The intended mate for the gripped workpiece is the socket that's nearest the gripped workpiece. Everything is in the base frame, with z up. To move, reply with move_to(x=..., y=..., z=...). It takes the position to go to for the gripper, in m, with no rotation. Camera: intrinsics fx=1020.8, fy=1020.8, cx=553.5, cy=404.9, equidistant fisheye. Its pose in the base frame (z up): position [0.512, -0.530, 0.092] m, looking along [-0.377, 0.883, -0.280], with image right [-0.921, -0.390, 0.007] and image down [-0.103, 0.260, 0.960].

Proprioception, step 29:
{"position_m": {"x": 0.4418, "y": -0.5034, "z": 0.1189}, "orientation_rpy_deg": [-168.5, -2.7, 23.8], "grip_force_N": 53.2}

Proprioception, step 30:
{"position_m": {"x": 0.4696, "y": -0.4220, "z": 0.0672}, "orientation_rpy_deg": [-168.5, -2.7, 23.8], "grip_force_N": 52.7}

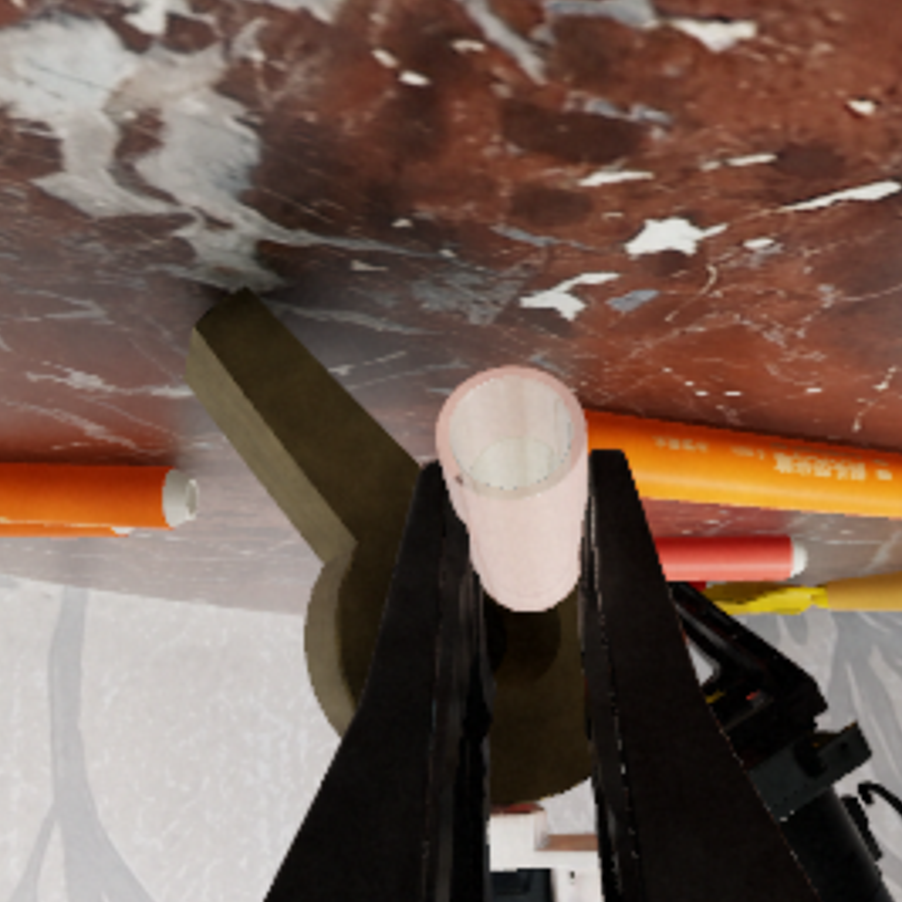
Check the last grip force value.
52.7 N

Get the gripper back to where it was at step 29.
move_to(x=0.4418, y=-0.5034, z=0.1189)
